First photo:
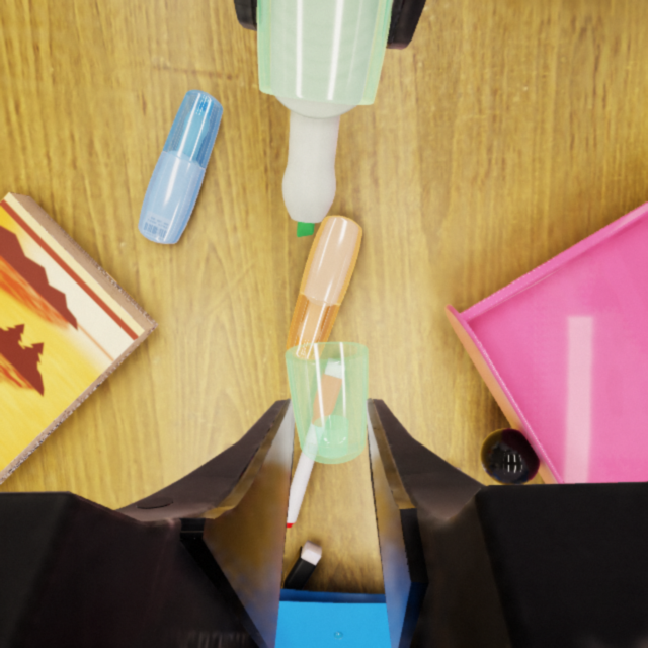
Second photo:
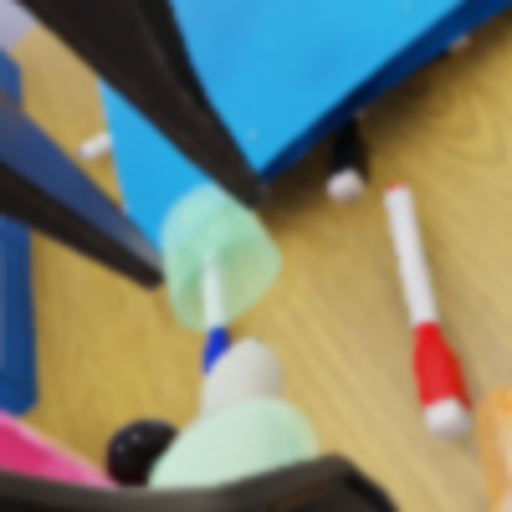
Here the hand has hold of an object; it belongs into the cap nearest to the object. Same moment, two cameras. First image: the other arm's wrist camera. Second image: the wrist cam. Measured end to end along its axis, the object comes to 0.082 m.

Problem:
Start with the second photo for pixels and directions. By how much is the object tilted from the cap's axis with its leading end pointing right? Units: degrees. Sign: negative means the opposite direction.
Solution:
14
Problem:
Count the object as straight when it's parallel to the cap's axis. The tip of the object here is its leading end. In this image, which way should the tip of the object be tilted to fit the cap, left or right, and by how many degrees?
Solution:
Left, 14 degrees
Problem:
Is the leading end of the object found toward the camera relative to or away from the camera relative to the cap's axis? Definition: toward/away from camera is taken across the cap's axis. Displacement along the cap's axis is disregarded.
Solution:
Toward
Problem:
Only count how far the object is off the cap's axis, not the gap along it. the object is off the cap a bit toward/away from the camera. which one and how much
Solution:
toward, 8.9 mm
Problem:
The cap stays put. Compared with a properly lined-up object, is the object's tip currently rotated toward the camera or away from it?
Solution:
The tip is rotated 8° away from the camera.
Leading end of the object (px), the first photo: (304, 237)
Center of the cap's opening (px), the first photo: (326, 351)
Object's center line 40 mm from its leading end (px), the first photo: (320, 62)
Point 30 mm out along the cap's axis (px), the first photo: (320, 253)
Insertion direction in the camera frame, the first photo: [0.06, 0.93, 0.36]
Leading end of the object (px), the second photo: (249, 343)
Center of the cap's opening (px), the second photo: (227, 285)
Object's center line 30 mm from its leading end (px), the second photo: (233, 447)
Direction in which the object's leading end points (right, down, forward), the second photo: [0.08, -0.41, 0.91]
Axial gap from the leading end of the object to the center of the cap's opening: 36.1 mm
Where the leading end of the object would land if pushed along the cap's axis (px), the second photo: (212, 249)
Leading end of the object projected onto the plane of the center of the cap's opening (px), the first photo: (314, 364)
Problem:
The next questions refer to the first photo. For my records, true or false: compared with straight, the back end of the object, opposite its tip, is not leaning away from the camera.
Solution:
True
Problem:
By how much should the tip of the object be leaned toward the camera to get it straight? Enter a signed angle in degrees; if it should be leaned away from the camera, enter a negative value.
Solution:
13°
